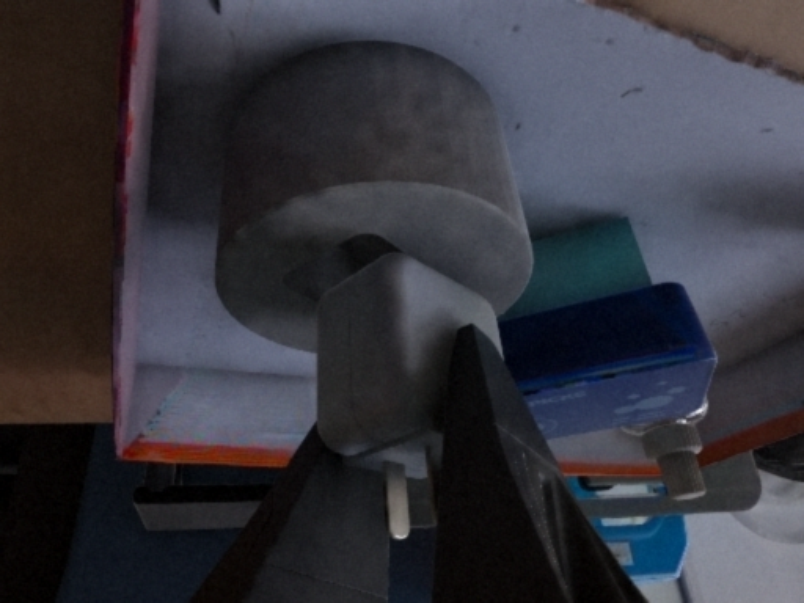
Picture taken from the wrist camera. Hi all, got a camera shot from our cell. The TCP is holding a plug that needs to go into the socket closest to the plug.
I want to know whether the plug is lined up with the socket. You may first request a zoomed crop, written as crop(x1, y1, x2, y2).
crop(180, 143, 640, 603)
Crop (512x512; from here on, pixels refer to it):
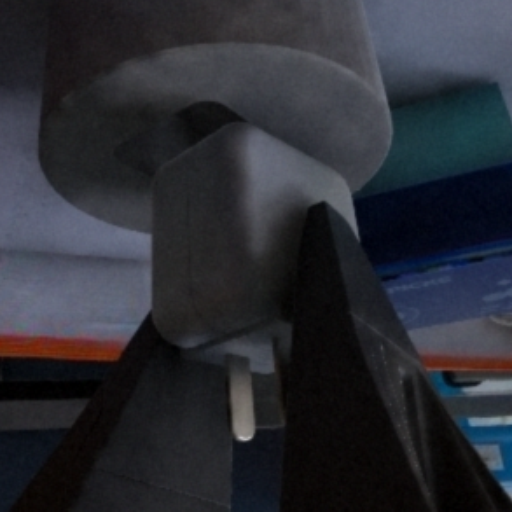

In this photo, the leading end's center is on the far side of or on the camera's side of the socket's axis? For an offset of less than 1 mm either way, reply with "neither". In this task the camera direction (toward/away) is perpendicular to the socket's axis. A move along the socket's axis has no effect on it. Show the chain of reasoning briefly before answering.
Leading end at (252, 167), socket at (219, 164)
Gap along the axis ≈ 3.4 mm
Pushed straight in, it lands at (250, 154)
Its miss has a component of 6.3 px towards the camera
Scale that way ≈ 2.26 px/mm
Offset = 6.3 / 2.26 = 2.8 mm
Final answer: camera's side

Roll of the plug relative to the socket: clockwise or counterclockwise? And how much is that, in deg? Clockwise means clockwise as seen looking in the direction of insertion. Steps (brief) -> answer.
Across its leading end, its midline runs from (213, 188) to (294, 143)
Matched to the socket, that would run from (209, 186) to (298, 145)
So it's rolled about 7° counterclockwise
Final answer: counterclockwise, 7°

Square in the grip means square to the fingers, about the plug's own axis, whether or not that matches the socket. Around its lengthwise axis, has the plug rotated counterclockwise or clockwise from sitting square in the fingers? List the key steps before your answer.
Across its leading end, its midline runs from (213, 188) to (294, 143)
Square in the fingers, that would run from (209, 186) to (299, 146)
So it's rolled about 8° counterclockwise
Final answer: counterclockwise

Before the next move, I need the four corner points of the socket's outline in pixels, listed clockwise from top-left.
(104, 152), (209, 94), (322, 174), (225, 215)

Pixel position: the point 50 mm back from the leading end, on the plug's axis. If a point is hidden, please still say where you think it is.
(273, 387)

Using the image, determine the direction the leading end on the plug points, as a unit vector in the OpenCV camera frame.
[-0.08, -0.85, 0.51]

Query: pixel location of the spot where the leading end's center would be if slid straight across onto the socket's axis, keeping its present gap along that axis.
(219, 176)

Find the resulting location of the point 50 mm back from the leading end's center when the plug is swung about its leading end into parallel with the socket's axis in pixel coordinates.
(276, 388)
